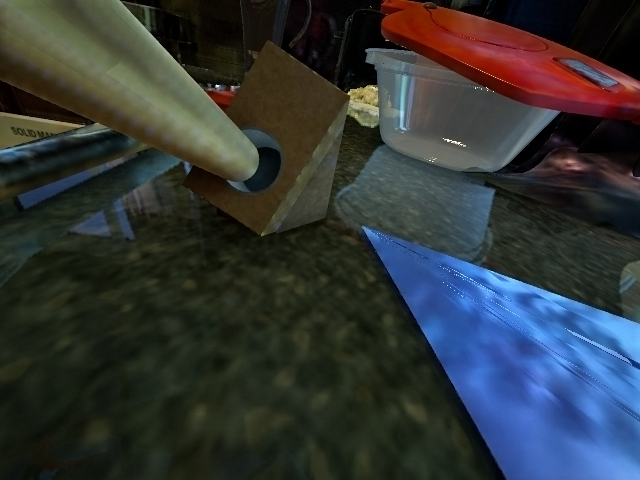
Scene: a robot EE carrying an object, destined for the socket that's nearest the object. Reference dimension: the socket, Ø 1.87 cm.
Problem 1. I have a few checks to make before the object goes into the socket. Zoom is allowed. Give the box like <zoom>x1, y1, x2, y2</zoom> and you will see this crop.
<zoom>120, 60, 310, 250</zoom>
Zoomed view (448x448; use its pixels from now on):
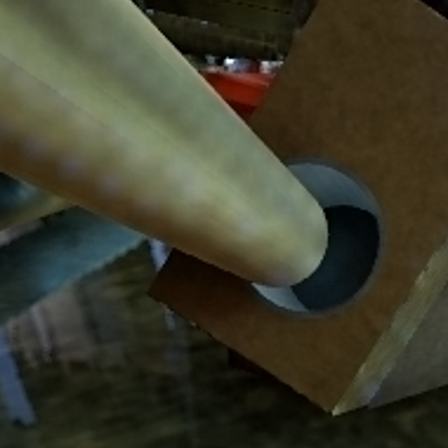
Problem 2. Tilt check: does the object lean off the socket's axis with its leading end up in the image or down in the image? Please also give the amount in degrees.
Down, 1 degree
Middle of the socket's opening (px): (307, 238)
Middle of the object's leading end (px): (279, 236)
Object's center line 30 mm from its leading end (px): (148, 149)
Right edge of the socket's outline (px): (380, 238)
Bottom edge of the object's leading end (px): (280, 289)
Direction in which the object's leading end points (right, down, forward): [0.02, -0.08, 1.00]
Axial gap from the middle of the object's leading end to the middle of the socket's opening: 2 mm
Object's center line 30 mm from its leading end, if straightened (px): (150, 154)
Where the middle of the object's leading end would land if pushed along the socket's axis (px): (284, 239)
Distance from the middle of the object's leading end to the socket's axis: 3 mm
